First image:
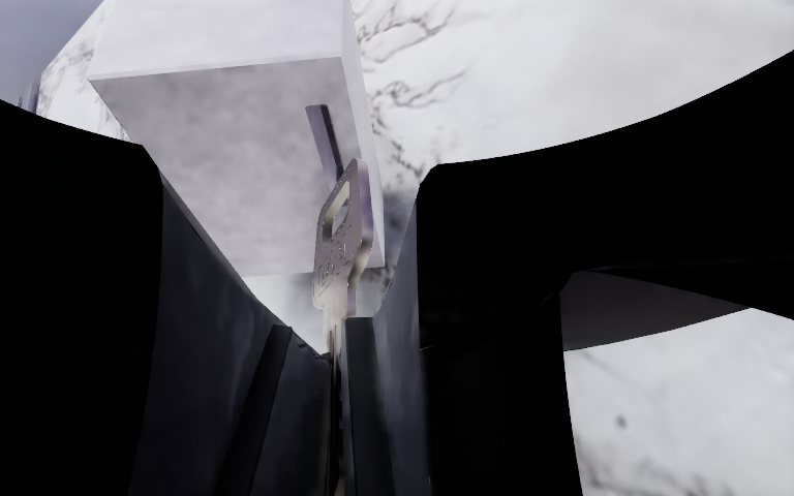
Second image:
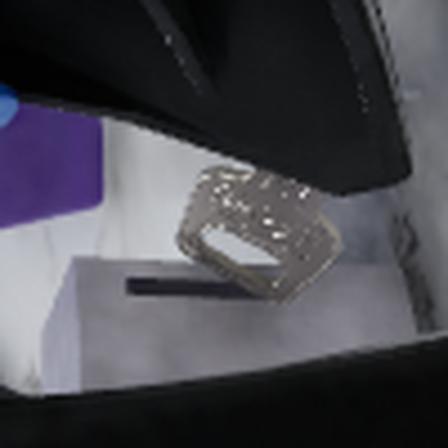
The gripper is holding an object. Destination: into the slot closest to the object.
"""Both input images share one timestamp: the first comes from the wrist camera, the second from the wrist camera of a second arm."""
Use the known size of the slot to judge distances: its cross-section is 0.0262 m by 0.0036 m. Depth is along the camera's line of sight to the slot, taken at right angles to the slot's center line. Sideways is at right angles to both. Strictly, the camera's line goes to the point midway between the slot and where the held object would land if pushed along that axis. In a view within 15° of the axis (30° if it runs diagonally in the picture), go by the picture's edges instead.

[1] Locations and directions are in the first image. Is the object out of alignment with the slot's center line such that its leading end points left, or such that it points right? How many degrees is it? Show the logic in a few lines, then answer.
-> Leading end at [340, 185]
30 mm back along its center line: [338, 348]
If it were straight, that would be at [336, 342]
The difference has a component of 2.5 px right
At about 6.65 px/mm, that's 2.5 / 6.65 = 0.4 mm
Its tail end leans asin(0.4 / 30) = 1° that way, so its leading end points left
Answer: left, 1°
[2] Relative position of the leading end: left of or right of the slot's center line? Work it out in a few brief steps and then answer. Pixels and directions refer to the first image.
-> Leading end at [340, 185], slot at [331, 161]
Gap along the axis ≈ 2.5 mm
Pushed straight in, it lands at [340, 174]
Its miss has a component of 9.6 px right
Scale that way ≈ 5.62 px/mm
Offset = 9.6 / 5.62 = 1.7 mm
Answer: right
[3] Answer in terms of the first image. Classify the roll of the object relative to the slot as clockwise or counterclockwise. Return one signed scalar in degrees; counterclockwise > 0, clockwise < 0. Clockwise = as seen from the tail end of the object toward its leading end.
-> -29
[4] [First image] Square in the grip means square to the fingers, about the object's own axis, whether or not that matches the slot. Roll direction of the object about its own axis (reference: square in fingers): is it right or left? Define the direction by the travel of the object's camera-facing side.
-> right
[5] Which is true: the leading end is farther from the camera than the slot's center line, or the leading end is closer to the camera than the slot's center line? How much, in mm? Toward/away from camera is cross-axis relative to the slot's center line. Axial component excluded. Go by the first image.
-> farther, 3.5 mm
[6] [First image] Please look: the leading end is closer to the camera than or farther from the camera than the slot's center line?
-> farther
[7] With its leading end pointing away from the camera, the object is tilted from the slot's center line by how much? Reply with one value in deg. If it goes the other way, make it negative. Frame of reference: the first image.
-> -6
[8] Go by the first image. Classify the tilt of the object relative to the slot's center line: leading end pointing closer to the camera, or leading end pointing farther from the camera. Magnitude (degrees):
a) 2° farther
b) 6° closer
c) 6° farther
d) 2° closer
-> b
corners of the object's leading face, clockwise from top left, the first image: [355, 150], [367, 153], [327, 214], [317, 212]
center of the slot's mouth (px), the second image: [202, 288]
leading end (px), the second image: [228, 275]
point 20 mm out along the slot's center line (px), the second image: [241, 212]
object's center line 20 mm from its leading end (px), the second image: [279, 199]
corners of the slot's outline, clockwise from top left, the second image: [125, 276], [275, 282], [278, 300], [127, 294]
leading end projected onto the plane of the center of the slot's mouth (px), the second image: [223, 284]
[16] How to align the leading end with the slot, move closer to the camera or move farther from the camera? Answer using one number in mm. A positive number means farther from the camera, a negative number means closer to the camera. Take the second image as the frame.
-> -2.7
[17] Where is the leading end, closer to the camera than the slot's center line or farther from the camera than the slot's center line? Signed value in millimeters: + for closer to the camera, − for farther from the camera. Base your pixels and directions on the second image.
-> -2.7
